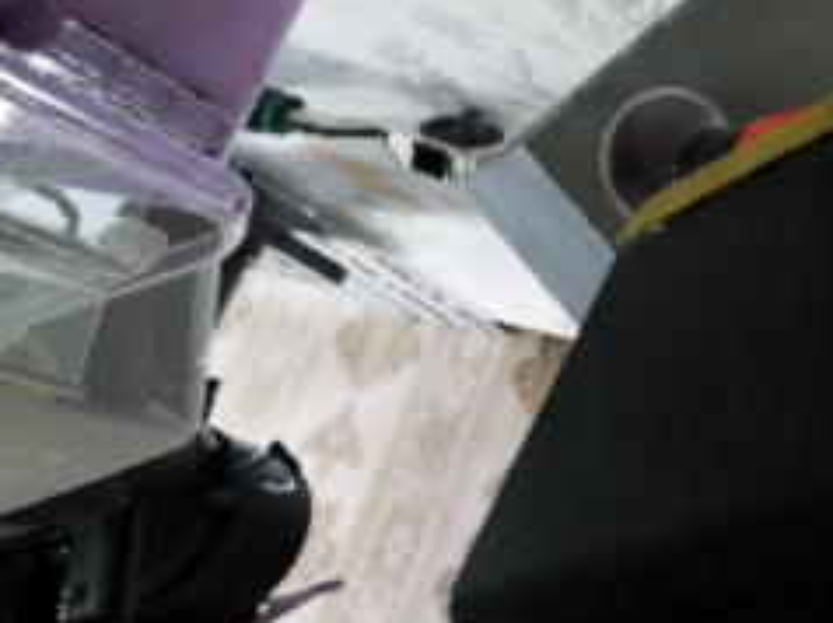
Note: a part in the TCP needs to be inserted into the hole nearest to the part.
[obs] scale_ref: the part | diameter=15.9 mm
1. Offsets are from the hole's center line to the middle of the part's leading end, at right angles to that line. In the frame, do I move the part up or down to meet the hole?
up

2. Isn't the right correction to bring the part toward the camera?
Yes

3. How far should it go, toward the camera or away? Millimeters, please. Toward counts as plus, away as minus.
+1.2 mm

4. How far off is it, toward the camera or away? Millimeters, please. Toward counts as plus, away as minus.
-1.2 mm
